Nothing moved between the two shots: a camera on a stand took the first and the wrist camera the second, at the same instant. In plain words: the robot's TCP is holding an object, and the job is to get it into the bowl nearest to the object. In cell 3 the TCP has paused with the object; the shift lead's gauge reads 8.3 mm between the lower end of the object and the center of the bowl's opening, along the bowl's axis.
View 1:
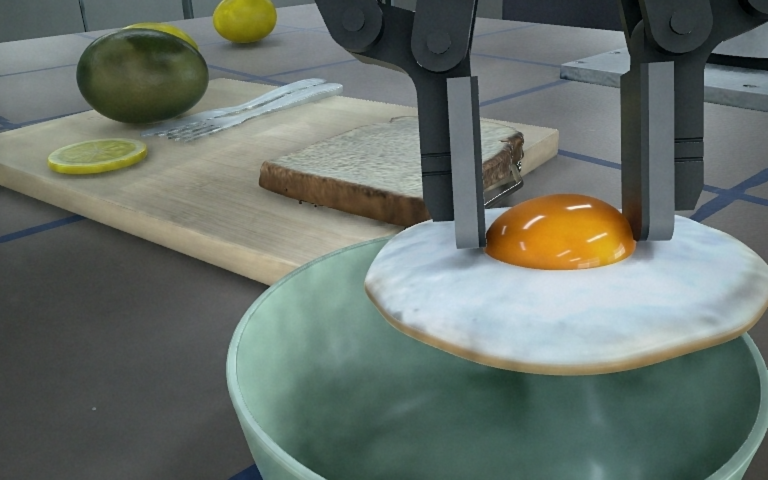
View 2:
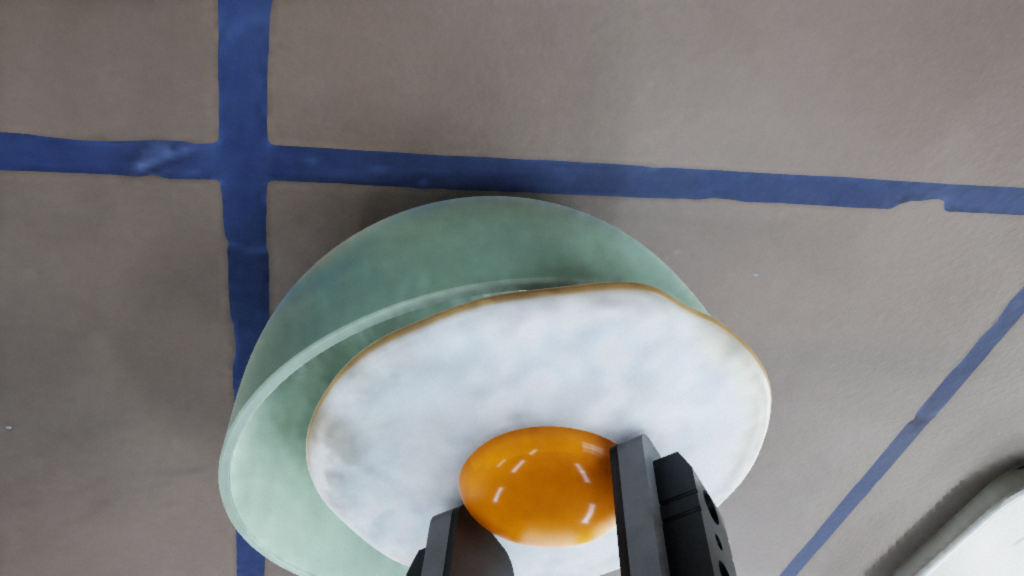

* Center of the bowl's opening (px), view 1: (485, 331)
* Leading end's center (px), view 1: (559, 278)
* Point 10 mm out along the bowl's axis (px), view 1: (487, 293)
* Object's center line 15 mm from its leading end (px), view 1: (560, 219)
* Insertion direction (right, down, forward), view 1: [0.03, 0.91, 0.42]
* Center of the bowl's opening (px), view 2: (496, 470)
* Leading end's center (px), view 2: (547, 447)
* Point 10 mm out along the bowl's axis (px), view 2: (503, 509)
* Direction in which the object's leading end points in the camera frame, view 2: [-0.08, -0.67, 0.73]
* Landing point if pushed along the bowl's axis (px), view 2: (539, 414)
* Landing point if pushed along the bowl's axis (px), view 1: (557, 308)
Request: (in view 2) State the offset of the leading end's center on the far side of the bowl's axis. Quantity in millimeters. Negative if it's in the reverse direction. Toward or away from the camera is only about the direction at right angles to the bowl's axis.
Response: -17.3
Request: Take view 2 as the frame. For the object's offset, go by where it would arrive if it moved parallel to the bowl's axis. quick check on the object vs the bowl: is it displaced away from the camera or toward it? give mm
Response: toward the camera, 17.3 mm
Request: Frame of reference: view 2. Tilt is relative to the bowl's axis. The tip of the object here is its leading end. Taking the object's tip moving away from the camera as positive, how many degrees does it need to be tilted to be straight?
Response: -3.6°
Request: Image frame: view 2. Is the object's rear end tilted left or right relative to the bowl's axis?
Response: Left
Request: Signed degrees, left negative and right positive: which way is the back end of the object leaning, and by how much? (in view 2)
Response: -5.0°
